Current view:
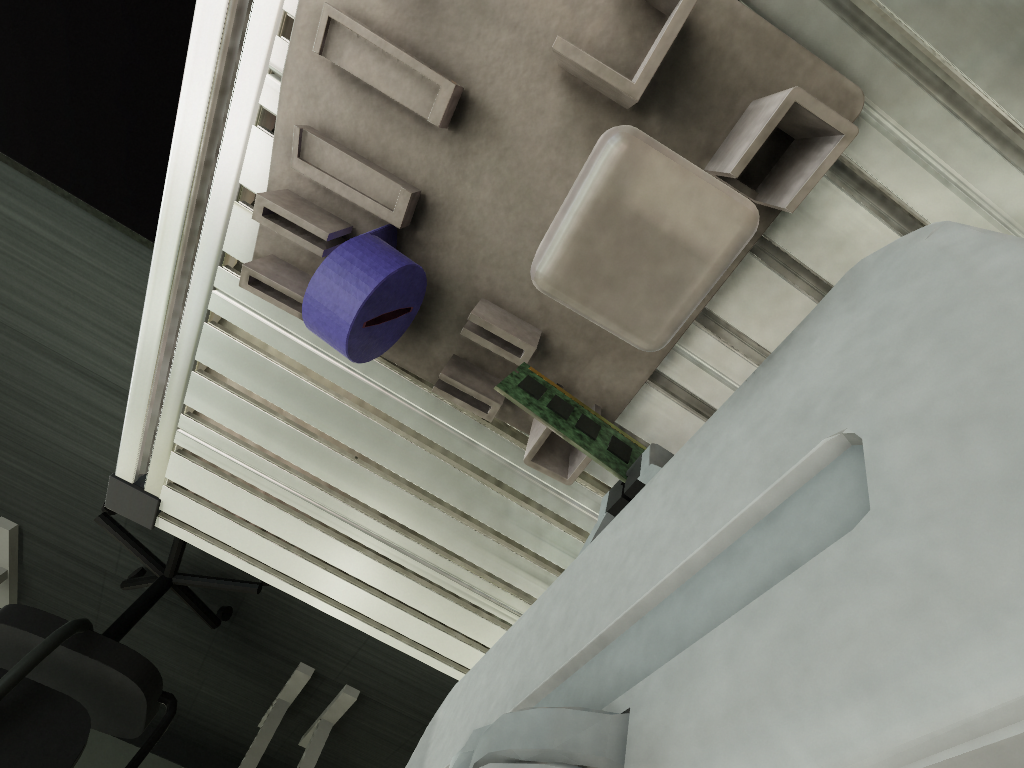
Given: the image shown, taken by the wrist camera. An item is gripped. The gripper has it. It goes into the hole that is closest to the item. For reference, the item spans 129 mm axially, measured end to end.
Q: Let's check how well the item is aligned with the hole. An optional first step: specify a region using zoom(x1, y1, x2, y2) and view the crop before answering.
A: zoom(280, 170, 730, 620)
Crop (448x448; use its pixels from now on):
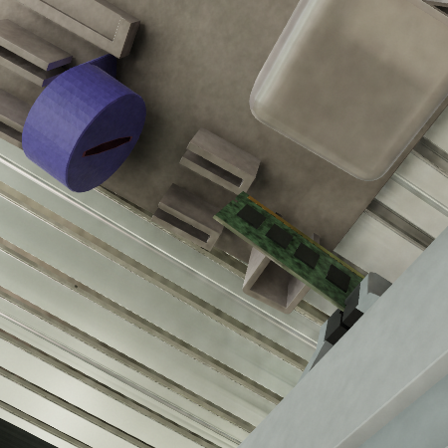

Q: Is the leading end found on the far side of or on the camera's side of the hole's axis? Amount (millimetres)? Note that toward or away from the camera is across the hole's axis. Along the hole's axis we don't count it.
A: camera's side, 15.8 mm

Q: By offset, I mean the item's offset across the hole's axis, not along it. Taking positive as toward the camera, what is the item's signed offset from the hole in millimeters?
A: +15.8 mm

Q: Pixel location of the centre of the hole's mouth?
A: (109, 145)

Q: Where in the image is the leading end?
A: (228, 203)

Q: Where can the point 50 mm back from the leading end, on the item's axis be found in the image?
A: (333, 277)

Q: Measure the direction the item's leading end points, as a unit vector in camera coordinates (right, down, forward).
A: [-0.81, -0.58, 0.11]

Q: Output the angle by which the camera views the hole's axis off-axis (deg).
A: 66 deg

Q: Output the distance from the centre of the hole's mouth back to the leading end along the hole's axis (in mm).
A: 61.8 mm

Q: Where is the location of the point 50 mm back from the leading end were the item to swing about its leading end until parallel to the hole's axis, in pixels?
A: (333, 277)

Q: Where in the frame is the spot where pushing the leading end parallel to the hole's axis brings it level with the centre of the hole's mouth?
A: (109, 118)
